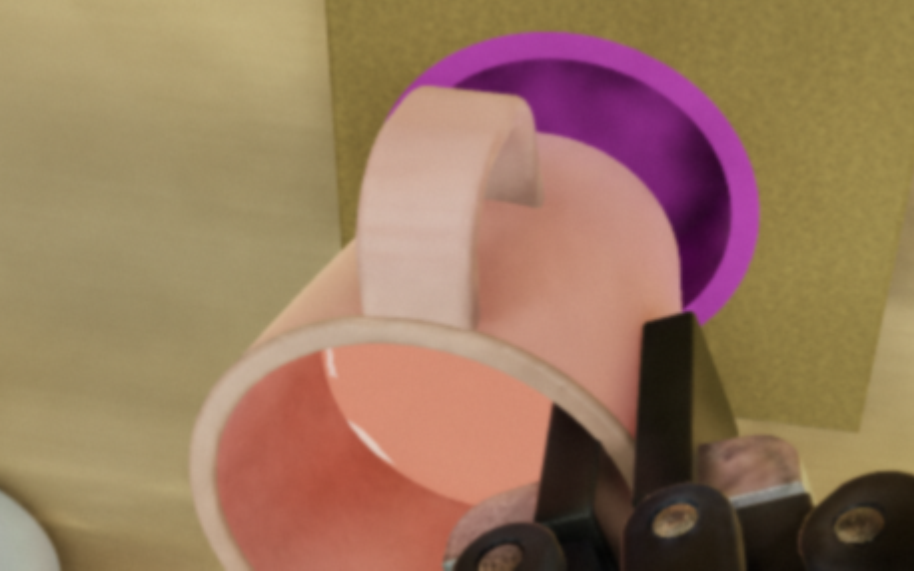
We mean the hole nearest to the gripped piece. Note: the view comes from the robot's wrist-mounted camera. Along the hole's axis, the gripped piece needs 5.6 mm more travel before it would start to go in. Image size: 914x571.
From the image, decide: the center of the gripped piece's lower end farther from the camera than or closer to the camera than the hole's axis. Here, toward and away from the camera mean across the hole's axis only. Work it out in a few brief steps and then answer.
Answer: Leading end at (543,251), hole at (562,210)
Gap along the axis ≈ 5.6 mm
Pushed straight in, it lands at (548,233)
Its miss has a component of 26.1 px farther from the camera
Scale that way ≈ 4.74 px/mm
Offset = 26.1 / 4.74 = 5.5 mm
Answer: Farther
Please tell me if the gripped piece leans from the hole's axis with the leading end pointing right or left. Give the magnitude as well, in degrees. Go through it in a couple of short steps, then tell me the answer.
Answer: Leading end at (543,251)
50 mm back along its center line: (460,444)
If it were straight, that would be at (483,458)
The difference has a component of 25.5 px left
At about 7.28 px/mm, that's 25.5 / 7.28 = 3.5 mm
Its rear end leans asin(3.5 / 50) = 4° that way, so its leading end points right
Answer: 4° right
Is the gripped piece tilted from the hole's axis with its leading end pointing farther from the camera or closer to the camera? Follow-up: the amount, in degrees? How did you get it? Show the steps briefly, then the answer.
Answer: Leading end at (543,251)
50 mm back along its center line: (460,444)
If it were straight, that would be at (483,458)
The difference has a component of 7.6 px closer to the camera
At about 5.24 px/mm, that's 7.6 / 5.24 = 1.5 mm
Its rear end leans asin(1.5 / 50) = 2° that way, so its leading end points farther from the camera
Answer: 2° farther
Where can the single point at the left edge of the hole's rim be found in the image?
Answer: (399,163)
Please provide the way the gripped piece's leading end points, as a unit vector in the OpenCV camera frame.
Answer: [0.17, -0.47, 0.86]
